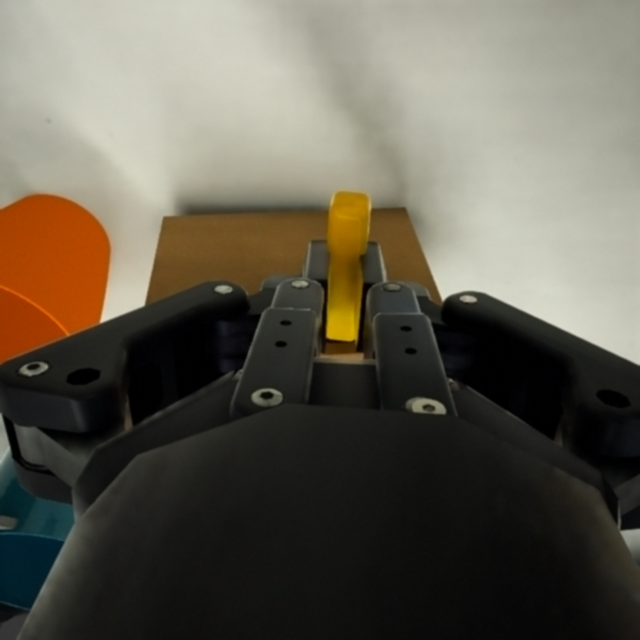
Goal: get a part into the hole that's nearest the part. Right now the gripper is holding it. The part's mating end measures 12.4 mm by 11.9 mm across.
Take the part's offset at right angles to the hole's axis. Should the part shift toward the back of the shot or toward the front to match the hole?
Toward the back
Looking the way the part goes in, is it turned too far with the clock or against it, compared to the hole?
With it
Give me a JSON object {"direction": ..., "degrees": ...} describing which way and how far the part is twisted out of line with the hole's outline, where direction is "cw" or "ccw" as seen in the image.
{"direction": "cw", "degrees": 13}
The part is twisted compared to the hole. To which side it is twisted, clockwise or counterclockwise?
Clockwise
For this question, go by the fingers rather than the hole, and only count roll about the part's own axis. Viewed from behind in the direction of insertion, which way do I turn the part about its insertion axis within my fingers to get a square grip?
Anticlockwise
